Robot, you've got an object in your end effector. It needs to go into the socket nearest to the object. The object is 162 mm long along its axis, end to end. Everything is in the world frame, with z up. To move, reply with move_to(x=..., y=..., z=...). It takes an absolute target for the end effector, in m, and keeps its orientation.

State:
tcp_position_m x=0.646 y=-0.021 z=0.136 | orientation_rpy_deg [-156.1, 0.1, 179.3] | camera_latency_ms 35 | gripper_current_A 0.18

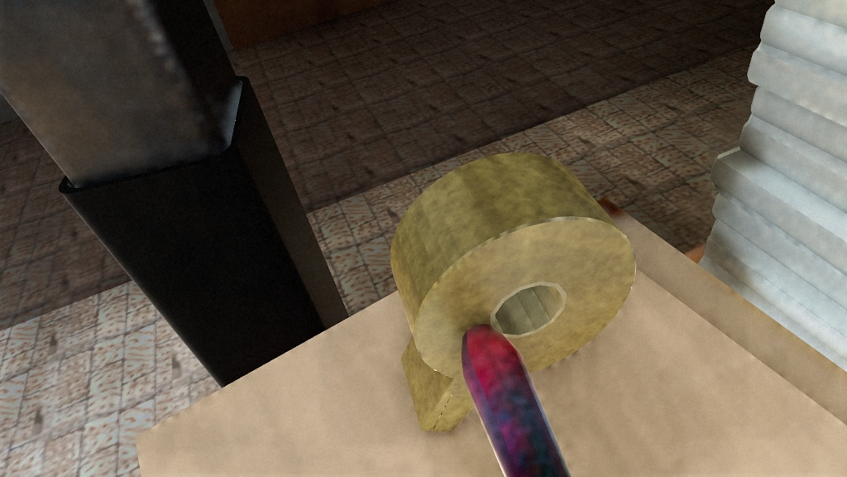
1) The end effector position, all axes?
x=0.646 y=-0.021 z=0.136
